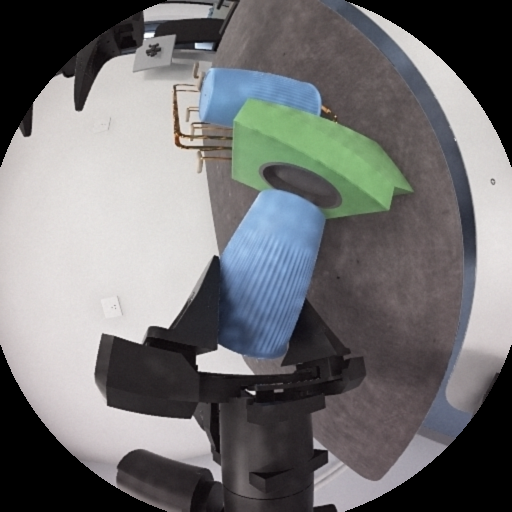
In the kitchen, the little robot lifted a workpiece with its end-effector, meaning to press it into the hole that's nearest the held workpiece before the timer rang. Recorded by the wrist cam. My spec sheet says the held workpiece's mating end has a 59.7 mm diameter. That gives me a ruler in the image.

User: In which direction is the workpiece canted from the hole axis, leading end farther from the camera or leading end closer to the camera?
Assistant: Farther
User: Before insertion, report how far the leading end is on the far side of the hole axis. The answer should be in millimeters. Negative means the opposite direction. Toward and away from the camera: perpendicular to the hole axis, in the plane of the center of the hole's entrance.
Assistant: 7
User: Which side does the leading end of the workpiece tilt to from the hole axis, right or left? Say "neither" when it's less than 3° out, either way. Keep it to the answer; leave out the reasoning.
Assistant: neither
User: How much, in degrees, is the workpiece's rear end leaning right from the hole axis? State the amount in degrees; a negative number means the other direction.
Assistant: 0
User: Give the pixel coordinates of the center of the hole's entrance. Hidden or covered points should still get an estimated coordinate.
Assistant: (299, 187)
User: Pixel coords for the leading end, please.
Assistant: (292, 207)
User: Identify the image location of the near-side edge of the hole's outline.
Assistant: (306, 171)
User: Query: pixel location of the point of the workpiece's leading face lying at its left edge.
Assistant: (260, 194)
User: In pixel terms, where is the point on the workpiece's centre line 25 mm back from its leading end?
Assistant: (280, 234)
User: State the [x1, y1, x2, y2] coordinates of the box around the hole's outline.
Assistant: [262, 165, 337, 206]
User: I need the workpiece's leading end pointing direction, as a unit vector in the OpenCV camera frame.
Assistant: [0.40, -0.92, 0.02]
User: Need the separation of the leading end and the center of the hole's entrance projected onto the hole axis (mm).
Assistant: 15
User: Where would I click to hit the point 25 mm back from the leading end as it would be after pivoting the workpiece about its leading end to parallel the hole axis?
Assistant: (280, 235)
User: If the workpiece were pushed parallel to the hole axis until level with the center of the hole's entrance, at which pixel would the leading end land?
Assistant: (299, 191)
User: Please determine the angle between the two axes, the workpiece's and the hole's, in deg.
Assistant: 4
